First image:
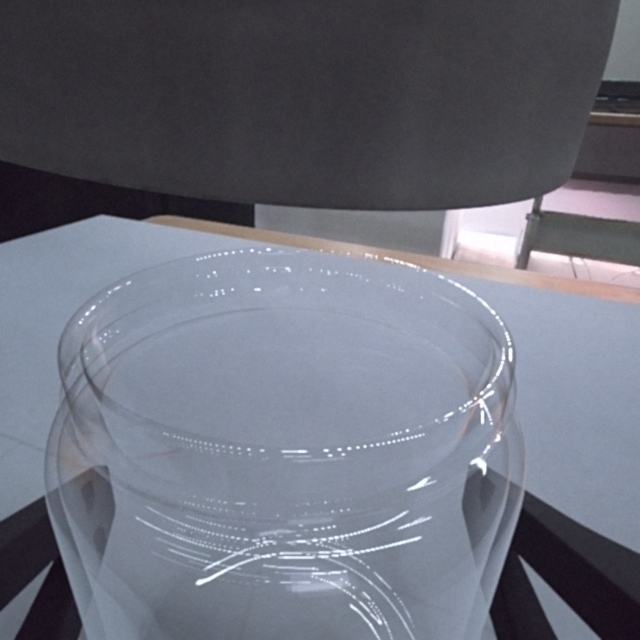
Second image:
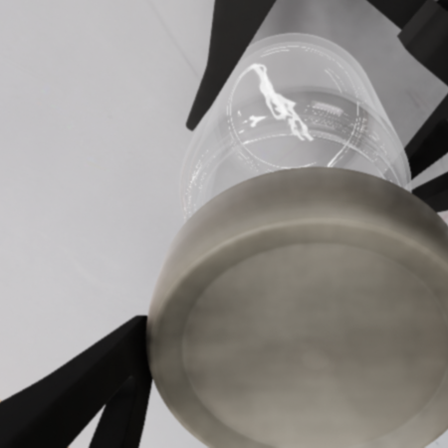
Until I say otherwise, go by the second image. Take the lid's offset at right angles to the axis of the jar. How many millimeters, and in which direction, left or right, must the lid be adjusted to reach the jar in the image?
4 mm, left
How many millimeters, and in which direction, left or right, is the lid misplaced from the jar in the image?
4 mm, right
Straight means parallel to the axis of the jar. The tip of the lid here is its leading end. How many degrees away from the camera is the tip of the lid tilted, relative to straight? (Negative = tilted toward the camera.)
9°
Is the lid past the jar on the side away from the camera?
Yes
